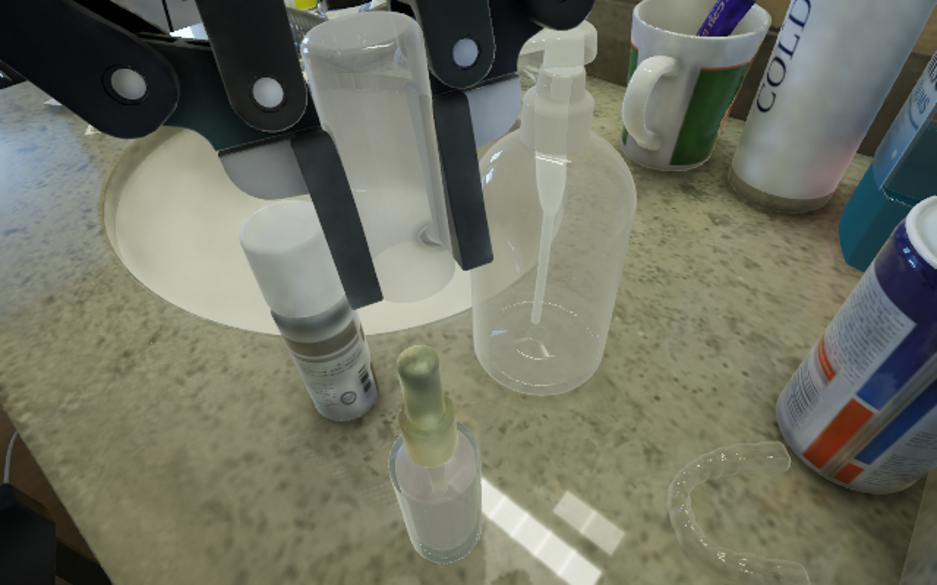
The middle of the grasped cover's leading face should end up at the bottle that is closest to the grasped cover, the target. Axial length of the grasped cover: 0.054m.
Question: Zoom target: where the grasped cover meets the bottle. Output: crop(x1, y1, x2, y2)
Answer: crop(210, 60, 560, 410)
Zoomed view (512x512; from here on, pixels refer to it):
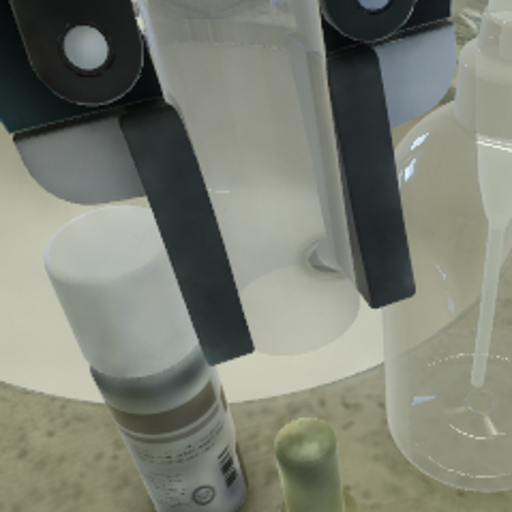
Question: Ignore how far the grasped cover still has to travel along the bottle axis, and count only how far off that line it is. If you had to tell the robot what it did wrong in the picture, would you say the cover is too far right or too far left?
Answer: I'd say it's too far right.
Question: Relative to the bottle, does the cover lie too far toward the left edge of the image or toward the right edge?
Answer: It lies too far toward the right edge.
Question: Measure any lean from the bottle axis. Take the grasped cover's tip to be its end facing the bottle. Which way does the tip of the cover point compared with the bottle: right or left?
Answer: Right
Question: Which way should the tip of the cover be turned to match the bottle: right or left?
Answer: Left
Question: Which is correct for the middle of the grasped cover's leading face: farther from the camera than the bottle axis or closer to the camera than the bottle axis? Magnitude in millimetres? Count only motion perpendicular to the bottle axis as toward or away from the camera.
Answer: farther, 3 mm
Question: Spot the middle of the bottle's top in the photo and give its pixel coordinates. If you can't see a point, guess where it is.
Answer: x=304, y=440
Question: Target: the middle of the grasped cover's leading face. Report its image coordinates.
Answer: x=295, y=307
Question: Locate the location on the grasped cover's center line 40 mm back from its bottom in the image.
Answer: x=243, y=74
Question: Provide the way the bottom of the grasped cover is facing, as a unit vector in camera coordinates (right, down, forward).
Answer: [0.08, 0.69, 0.72]
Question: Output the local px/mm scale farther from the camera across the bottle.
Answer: 4.2
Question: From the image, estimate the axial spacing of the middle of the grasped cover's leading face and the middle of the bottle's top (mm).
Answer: 32 mm
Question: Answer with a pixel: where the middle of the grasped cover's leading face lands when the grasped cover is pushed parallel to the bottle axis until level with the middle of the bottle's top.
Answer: x=314, y=427
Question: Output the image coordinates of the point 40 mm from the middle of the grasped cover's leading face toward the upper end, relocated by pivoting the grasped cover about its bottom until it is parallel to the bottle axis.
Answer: x=256, y=73
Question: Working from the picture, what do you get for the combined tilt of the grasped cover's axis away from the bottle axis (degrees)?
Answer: 2°
